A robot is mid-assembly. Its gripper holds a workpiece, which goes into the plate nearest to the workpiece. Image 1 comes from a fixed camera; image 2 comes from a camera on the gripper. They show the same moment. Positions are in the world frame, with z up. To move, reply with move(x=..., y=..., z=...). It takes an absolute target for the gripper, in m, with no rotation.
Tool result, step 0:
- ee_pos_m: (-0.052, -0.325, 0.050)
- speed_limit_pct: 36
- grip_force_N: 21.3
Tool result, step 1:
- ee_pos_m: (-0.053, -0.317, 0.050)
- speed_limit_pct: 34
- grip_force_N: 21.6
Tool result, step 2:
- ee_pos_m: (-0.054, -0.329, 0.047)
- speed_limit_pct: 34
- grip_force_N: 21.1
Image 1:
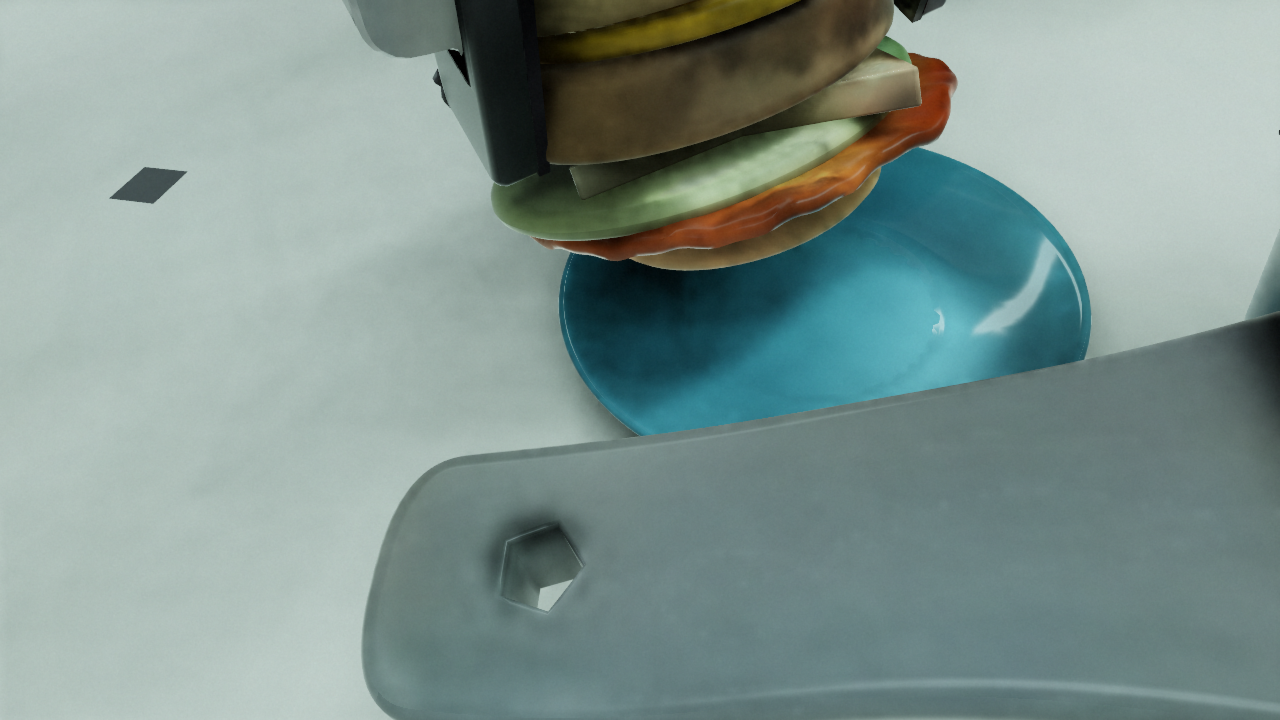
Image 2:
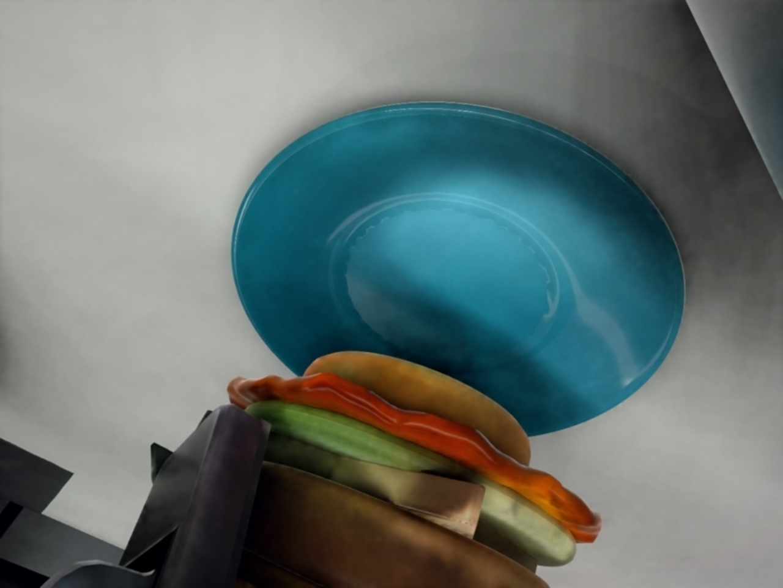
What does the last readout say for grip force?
21.1 N
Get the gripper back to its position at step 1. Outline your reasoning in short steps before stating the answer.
Now at (-0.054, -0.329, 0.047)
Move by (0.001, 0.012, 0.003)
x: -0.054 + 0.001 = -0.053
y: -0.329 + 0.012 = -0.317
z: 0.047 + 0.003 = 0.050
So: move(x=-0.053, y=-0.317, z=0.050)
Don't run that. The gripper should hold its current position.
move(x=-0.054, y=-0.329, z=0.047)
